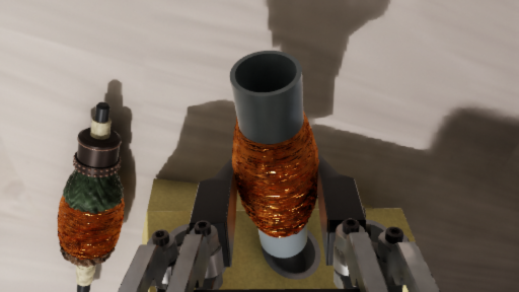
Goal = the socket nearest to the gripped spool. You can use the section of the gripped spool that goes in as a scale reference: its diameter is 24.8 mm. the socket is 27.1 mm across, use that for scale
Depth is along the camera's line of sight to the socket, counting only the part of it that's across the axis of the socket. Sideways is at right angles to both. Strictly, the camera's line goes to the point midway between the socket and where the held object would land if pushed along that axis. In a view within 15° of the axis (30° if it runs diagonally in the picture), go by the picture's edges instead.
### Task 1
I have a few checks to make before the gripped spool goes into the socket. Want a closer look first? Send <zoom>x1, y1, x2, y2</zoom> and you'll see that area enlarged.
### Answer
<zoom>220, 72, 440, 292</zoom>
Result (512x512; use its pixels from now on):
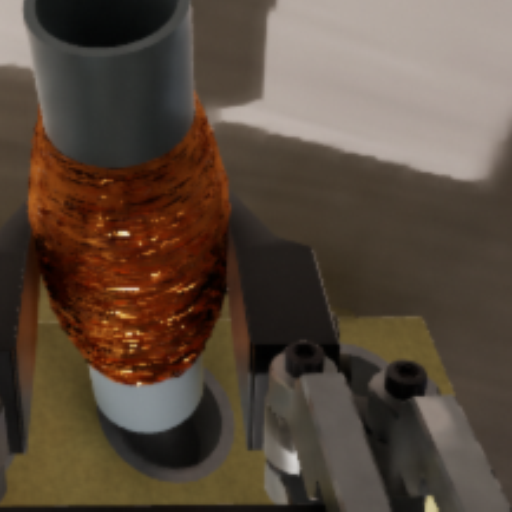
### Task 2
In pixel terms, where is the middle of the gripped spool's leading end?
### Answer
(148, 382)
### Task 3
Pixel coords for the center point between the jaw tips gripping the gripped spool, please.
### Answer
(132, 203)
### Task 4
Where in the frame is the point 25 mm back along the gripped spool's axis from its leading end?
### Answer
(141, 319)
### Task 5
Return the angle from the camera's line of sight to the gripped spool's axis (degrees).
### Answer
31
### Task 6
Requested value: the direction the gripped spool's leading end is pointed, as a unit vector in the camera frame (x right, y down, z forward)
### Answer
[0.09, 0.67, 0.74]
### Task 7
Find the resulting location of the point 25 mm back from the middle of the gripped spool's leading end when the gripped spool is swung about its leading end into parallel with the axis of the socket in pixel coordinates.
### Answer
(187, 326)
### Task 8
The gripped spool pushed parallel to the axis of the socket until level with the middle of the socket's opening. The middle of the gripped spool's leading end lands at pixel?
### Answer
(138, 397)
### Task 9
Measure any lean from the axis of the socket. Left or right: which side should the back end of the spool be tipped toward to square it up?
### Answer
Right
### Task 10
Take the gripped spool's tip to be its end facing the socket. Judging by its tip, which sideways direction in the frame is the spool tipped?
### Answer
Right
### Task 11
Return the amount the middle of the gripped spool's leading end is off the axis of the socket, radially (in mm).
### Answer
7.4
